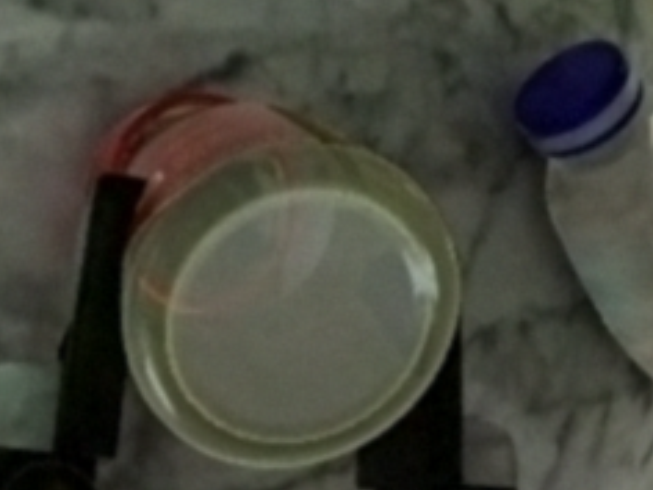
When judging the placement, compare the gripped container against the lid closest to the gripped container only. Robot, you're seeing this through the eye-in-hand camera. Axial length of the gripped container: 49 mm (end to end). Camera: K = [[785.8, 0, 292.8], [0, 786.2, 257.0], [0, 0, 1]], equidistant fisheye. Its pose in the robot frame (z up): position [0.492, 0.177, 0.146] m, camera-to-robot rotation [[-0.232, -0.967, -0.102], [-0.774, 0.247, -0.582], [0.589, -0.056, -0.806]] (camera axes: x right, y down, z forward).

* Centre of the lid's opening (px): [211, 199]
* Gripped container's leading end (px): [227, 215]
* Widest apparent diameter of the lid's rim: 204 px
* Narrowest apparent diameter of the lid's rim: 174 px
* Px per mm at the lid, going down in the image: 5.1
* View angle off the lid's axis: 31 deg
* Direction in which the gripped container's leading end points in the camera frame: [-0.27, -0.33, 0.90]
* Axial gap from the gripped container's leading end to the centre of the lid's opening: 14.0 mm
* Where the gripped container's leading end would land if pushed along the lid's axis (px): [190, 222]
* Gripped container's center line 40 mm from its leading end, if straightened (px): [379, 186]
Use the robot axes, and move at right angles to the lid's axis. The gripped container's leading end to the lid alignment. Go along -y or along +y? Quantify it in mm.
-y, 5.9 mm
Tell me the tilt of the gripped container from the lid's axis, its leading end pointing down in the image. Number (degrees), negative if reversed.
-18
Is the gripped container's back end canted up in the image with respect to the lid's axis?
No
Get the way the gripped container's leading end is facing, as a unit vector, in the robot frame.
[0.29, -0.40, -0.87]
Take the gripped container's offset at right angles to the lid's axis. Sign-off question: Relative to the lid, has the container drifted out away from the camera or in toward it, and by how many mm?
In toward the camera, 5.8 mm
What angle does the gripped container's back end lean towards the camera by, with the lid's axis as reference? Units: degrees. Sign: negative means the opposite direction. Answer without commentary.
24
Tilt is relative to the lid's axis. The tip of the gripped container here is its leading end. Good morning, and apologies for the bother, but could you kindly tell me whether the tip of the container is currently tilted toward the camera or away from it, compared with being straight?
Away
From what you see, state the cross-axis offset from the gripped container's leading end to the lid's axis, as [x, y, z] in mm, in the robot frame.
[3.3, -5.9, 0.0]
